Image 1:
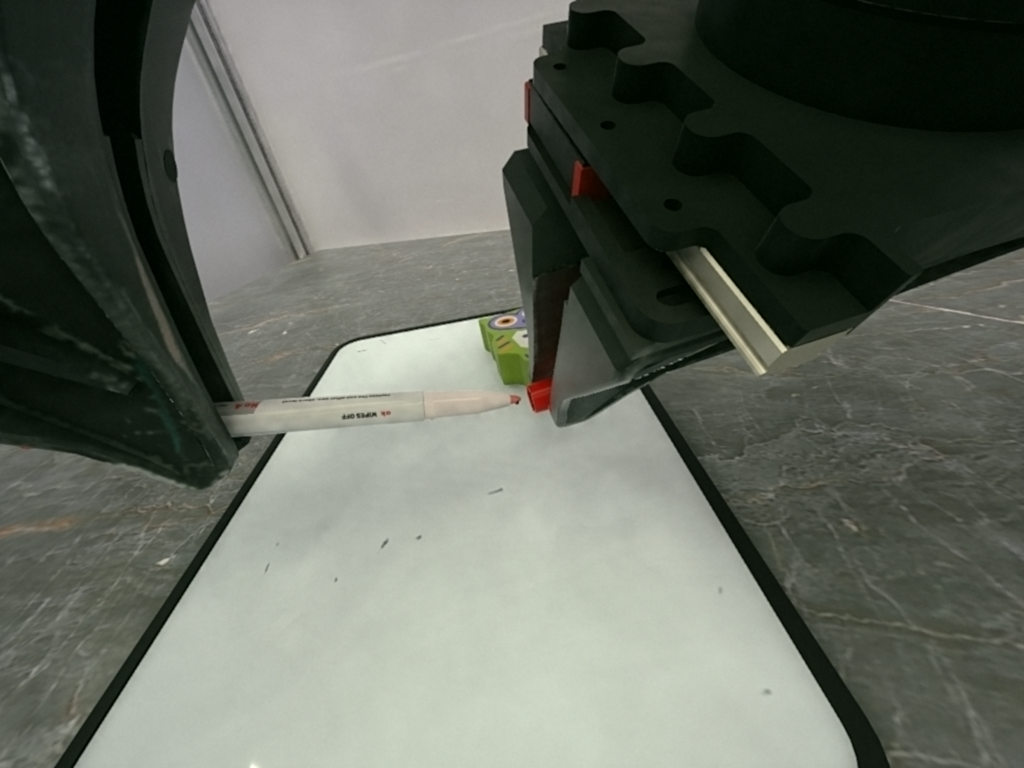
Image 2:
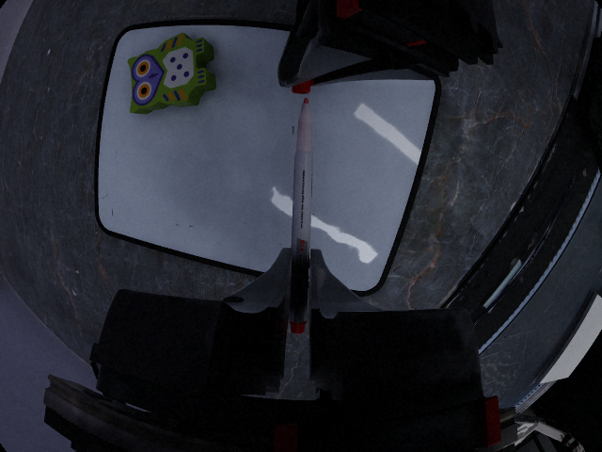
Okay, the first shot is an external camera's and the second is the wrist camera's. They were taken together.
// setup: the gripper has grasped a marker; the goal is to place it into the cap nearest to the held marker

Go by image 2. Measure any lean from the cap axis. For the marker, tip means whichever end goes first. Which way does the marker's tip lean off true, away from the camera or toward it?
Away
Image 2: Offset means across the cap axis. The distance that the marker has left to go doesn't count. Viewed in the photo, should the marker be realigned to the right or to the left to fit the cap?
Left
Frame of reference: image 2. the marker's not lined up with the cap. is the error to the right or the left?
to the right
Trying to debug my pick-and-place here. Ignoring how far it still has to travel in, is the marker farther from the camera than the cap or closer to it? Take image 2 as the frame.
Closer
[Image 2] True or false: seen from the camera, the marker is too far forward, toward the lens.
True
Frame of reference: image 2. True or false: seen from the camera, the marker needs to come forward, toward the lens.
False
